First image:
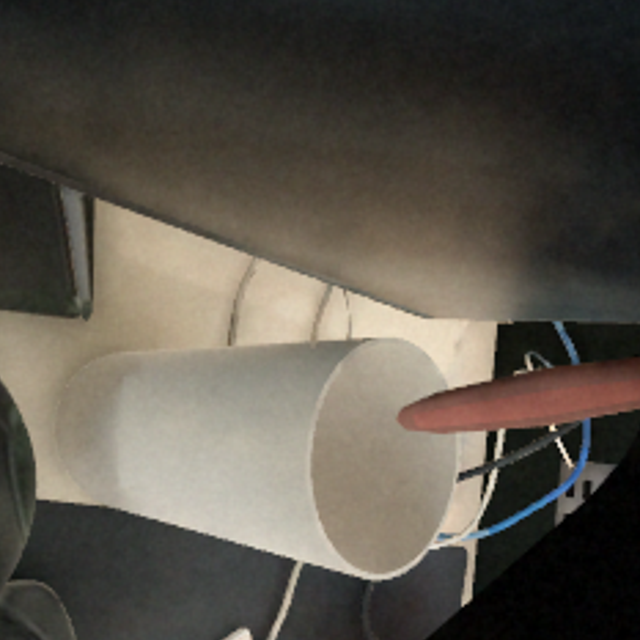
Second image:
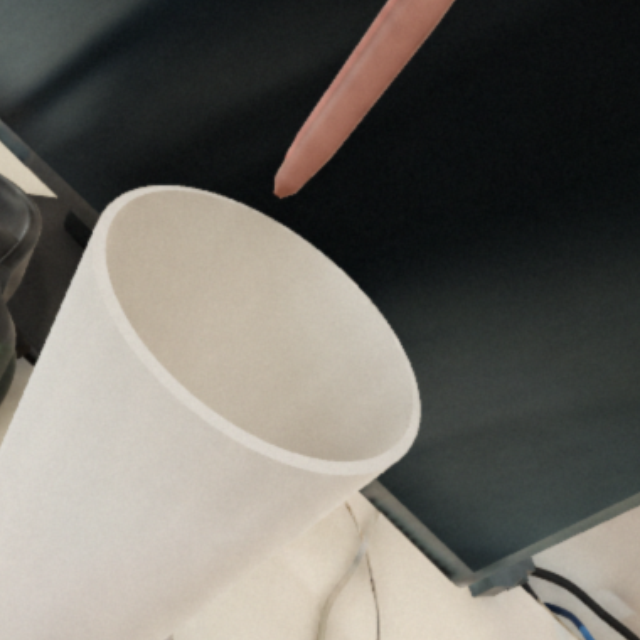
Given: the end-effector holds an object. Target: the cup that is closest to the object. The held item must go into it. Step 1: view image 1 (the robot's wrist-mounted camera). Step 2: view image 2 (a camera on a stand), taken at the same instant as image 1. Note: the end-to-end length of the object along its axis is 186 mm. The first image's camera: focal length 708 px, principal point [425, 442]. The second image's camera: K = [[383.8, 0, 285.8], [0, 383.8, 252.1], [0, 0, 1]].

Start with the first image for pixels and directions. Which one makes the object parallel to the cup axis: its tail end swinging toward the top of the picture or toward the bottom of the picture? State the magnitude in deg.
9° down

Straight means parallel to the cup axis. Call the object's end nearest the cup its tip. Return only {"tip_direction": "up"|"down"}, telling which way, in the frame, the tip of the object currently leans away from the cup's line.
{"tip_direction": "down"}

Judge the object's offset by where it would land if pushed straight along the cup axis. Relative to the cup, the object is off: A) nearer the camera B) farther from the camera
A

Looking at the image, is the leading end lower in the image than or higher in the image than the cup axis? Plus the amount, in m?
0.0118 m higher

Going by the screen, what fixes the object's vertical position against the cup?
Bring it lower

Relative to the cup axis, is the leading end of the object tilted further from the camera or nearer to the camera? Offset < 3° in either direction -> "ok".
ok

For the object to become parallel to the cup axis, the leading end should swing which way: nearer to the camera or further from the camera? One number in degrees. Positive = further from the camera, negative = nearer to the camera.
0

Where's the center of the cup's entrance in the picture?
[392, 459]

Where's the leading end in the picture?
[398, 419]

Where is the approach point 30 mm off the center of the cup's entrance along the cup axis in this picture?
[475, 467]

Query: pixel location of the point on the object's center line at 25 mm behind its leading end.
[474, 407]

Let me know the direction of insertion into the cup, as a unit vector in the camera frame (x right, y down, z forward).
[-0.81, -0.06, 0.59]

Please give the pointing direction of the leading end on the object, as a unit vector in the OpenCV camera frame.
[-0.81, 0.10, 0.58]

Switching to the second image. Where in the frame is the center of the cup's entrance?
[276, 291]

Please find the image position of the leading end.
[277, 195]

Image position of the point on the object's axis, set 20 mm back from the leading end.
[331, 122]

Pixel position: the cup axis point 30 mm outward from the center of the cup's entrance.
[365, 173]

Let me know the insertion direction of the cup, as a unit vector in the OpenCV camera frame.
[-0.54, 0.75, 0.38]

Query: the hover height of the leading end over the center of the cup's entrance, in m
0.0129

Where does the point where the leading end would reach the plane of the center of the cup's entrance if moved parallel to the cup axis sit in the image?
[249, 237]

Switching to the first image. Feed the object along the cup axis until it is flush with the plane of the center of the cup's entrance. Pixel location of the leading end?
[363, 417]
